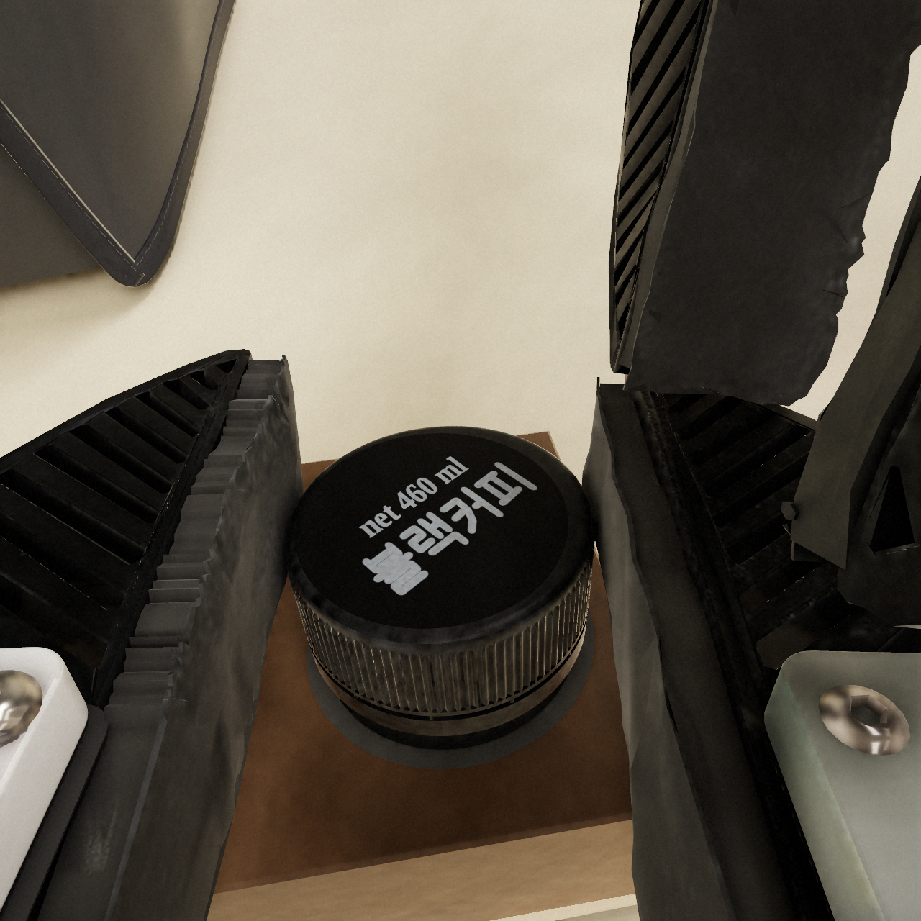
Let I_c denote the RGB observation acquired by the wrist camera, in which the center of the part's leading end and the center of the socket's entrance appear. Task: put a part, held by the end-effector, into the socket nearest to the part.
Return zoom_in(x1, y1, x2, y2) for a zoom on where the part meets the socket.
zoom_in(110, 361, 670, 921)
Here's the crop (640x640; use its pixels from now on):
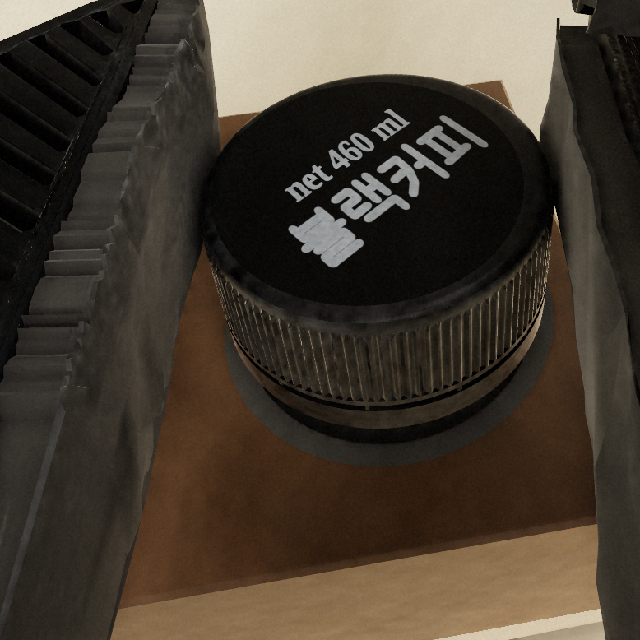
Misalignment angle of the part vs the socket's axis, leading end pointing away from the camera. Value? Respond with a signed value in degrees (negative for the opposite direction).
1
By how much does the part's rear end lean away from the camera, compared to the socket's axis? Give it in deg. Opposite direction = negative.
-1
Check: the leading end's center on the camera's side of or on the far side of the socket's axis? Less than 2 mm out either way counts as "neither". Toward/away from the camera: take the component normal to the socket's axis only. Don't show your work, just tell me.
camera's side
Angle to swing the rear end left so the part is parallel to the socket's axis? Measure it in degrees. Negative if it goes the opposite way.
0
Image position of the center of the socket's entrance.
x=390, y=312
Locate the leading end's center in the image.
x=386, y=286
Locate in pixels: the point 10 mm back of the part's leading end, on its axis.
x=382, y=233
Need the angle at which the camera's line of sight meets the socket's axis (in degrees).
38
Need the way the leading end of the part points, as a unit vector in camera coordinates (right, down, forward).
[0.04, 0.76, 0.65]
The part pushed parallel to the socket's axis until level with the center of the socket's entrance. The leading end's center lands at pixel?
x=392, y=358
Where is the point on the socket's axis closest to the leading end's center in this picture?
x=383, y=241
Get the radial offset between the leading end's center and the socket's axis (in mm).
7.7
